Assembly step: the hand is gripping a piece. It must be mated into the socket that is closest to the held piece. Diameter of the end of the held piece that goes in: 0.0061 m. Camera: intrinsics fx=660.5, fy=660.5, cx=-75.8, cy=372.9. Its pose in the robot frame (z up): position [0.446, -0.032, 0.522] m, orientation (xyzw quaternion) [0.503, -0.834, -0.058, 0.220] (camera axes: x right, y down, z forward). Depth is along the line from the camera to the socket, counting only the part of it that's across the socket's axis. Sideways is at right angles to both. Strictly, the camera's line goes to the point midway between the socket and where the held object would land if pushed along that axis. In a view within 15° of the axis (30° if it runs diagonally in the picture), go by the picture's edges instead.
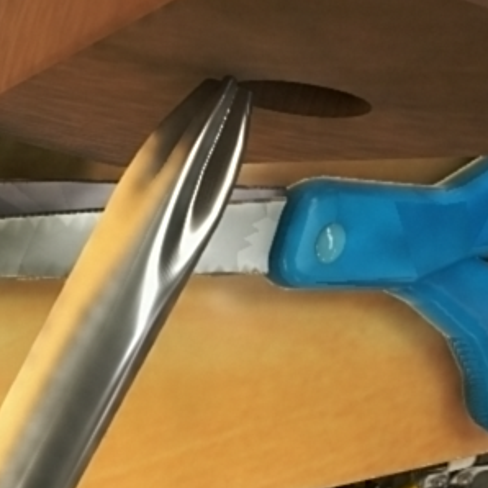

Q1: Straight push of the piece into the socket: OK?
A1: Not yet. Swing the piece's rear end 10 degrees right and 13 degrees farther from the camera, pivoting on its leading end. Shift the piece 3.6 mm right and 3.0 mm farther from the camera. Then slide it straight in.
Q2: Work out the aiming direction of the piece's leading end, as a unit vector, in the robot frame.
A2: [0.59, -0.81, -0.05]
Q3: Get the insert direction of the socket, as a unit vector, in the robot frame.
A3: [0.79, -0.62, 0.00]
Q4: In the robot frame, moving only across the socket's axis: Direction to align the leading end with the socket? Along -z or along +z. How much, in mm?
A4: 0.1 mm +z
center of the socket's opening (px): (294, 99)
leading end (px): (229, 87)
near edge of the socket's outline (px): (303, 83)
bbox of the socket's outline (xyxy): [224, 80, 372, 117]
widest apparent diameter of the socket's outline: 149 px
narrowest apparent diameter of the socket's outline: 32 px
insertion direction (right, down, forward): [0.22, -0.94, -0.26]
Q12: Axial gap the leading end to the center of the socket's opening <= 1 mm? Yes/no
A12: yes
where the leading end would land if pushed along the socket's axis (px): (232, 77)
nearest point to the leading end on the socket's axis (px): (291, 109)
